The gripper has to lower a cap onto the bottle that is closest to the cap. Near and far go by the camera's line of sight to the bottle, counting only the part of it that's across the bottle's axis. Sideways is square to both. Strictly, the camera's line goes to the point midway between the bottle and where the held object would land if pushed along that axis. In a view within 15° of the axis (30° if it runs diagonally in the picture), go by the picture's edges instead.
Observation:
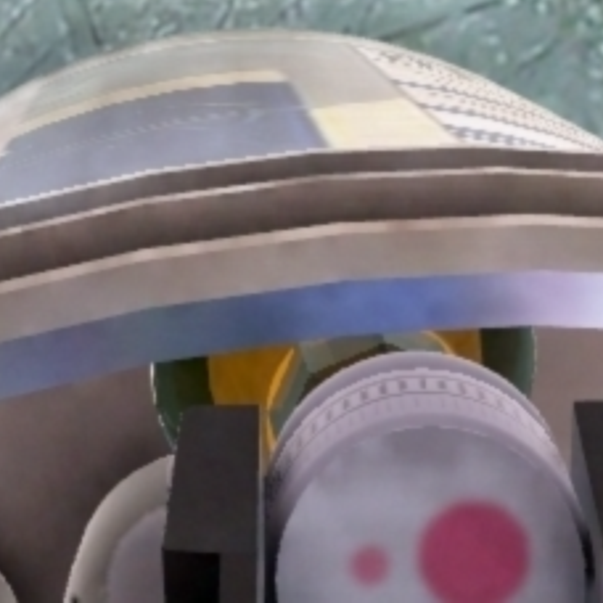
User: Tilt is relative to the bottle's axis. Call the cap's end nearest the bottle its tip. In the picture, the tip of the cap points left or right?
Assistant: right
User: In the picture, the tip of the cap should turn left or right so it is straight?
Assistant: left
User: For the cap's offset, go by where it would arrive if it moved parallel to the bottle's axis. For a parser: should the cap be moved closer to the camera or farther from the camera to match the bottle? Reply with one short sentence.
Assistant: It should be moved farther from the camera.
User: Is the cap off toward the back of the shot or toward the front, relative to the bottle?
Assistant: Toward the front
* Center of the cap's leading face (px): (415, 502)
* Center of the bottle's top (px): (383, 450)
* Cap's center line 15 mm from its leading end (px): (427, 564)
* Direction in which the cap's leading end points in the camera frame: [-0.01, -0.01, 1.00]
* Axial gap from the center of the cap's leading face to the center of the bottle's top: 30 mm
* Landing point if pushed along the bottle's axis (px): (372, 409)
